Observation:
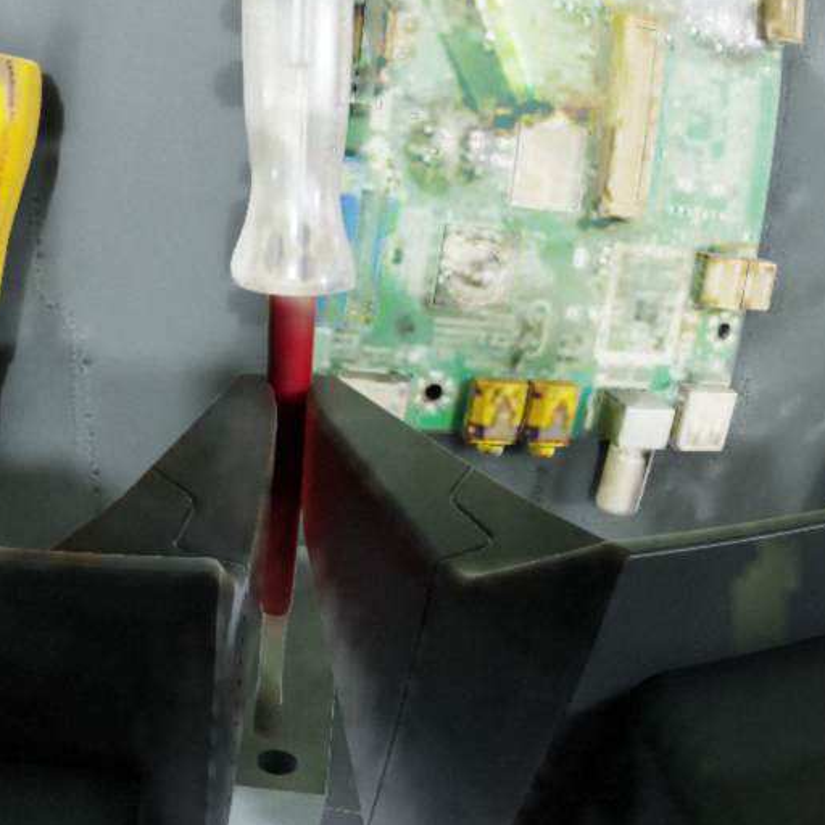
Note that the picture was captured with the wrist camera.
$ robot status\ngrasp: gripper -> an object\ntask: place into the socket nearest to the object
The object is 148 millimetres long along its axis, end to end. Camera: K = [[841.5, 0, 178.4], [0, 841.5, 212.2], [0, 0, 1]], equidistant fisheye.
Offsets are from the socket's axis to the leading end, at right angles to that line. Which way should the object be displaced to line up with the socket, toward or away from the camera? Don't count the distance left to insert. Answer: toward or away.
toward
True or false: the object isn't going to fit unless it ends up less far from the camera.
True
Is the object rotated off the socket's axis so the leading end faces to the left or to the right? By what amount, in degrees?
Right, 1.3 deg
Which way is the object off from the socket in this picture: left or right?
left
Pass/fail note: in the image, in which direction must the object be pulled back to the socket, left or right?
Right
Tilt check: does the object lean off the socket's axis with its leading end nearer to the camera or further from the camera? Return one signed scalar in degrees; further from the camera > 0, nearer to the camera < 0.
-4.6
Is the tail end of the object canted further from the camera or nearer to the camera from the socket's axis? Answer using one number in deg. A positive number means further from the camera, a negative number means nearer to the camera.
4.6
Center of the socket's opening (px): (276, 762)
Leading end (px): (264, 737)
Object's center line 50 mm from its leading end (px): (289, 416)
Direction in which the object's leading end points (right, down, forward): [-0.03, 1.00, 0.05]
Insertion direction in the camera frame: [-0.04, 0.99, 0.14]
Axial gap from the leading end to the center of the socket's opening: 1.8 mm
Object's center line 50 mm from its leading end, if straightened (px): (296, 428)
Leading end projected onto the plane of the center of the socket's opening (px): (263, 745)
